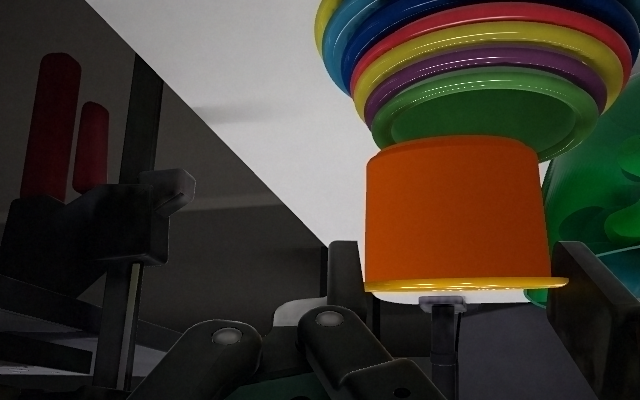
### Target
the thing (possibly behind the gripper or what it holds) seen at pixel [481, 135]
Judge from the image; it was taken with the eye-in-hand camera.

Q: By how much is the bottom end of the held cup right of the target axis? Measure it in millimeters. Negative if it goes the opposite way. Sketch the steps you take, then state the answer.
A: Leading end at (449, 153), target at (481, 135)
Gap along the axis ≈ 4.5 mm
Pushed straight in, it lands at (448, 136)
Its miss has a component of 32.4 px left
Scale that way ≈ 4.06 px/mm
Offset = 32.4 / 4.06 = 8.0 mm
Answer: -8.0

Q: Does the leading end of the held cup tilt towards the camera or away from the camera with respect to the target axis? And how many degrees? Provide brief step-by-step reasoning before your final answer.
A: If it were straight, the held cup would be seen about 66° from end-on
It's seen about 78° from end-on
Its tail end leans 78 - 66 = 12° away from the camera, so its leading end points towards the camera
Answer: 12° towards

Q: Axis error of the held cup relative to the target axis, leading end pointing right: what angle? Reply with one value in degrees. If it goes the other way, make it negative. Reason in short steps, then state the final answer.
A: Leading end at (449, 153)
30 mm back along its center line: (455, 273)
If it were straight, that would be at (453, 269)
The difference has a component of 1.2 px right
At about 4.24 px/mm, that's 1.2 / 4.24 = 0.3 mm
Its tail end leans asin(0.3 / 30) = 1° that way, so its leading end points left
Answer: -1

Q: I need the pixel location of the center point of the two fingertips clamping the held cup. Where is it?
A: (450, 270)

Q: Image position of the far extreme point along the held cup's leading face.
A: (451, 168)

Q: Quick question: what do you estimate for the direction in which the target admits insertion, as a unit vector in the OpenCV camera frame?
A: [0.03, -0.94, 0.34]

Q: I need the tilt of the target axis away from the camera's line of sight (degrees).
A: 65
